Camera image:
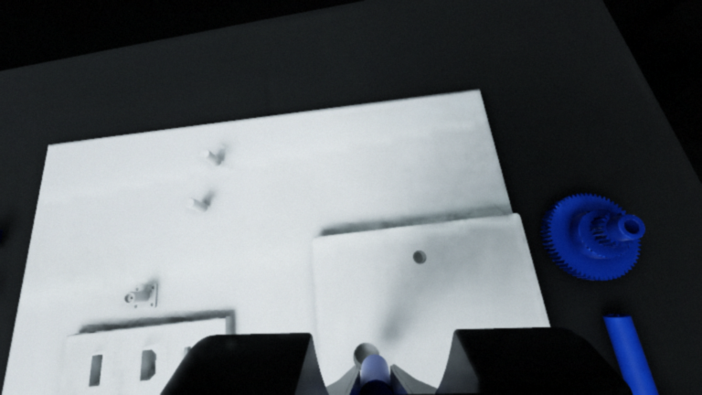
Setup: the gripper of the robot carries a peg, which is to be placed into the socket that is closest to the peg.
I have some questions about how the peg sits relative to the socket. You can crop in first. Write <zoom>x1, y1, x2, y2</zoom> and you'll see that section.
<zoom>320, 295, 420, 395</zoom>
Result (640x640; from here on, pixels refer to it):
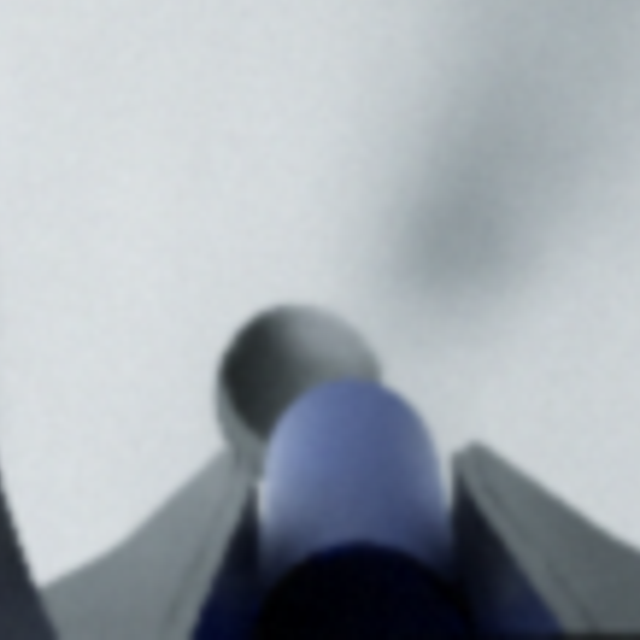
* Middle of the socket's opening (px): (300, 396)
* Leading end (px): (353, 474)
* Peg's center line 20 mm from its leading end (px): (357, 542)
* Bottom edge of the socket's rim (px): (301, 492)
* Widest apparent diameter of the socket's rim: 189 px
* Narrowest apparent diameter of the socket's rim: 166 px
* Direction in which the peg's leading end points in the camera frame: [0.06, 0.29, 0.96]
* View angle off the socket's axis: 13 deg
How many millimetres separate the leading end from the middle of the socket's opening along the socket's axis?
Can't tell exactly from nearly end-on: probably 14 to 37 mm. A look from the side would settle it.
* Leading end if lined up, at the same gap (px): (299, 449)
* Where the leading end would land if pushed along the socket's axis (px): (349, 418)
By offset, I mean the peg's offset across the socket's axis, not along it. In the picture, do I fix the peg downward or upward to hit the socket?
Fix it upward in the picture.
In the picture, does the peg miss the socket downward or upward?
It misses downward in the picture.
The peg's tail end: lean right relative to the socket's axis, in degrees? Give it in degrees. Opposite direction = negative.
0
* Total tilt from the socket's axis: 1 deg
